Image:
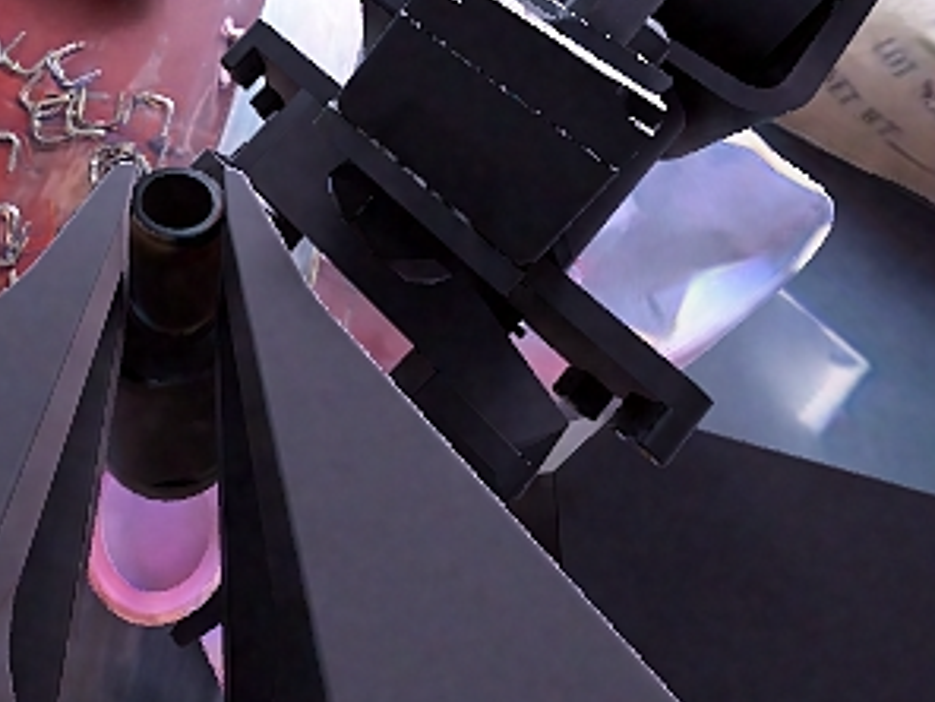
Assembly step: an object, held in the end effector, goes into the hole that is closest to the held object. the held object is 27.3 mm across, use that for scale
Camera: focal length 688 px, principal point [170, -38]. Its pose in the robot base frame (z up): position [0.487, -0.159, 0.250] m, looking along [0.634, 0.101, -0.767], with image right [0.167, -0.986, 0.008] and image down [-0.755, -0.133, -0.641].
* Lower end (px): [167, 415]
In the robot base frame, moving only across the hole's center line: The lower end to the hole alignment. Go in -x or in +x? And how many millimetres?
-x, 13.4 mm
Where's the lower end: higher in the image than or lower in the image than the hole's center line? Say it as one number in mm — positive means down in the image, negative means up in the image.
-13.2
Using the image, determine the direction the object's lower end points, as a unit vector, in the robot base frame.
[-0.38, -0.04, -0.92]
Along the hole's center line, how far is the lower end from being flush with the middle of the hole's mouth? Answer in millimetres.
Can't tell exactly from nearly end-on: probably 17 to 35 mm. A look from the side would settle it.
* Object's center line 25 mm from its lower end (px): [171, 325]
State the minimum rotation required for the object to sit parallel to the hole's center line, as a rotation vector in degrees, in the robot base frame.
[3, -22, 0]
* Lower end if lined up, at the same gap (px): [153, 510]
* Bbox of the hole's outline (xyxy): [83, 428, 226, 611]
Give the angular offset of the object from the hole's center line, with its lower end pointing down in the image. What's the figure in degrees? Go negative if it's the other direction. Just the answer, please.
22.4
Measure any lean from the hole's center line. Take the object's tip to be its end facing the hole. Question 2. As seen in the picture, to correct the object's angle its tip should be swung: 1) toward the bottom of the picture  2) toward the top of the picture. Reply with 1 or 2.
2
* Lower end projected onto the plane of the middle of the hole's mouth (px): [166, 431]
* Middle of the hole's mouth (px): [155, 514]
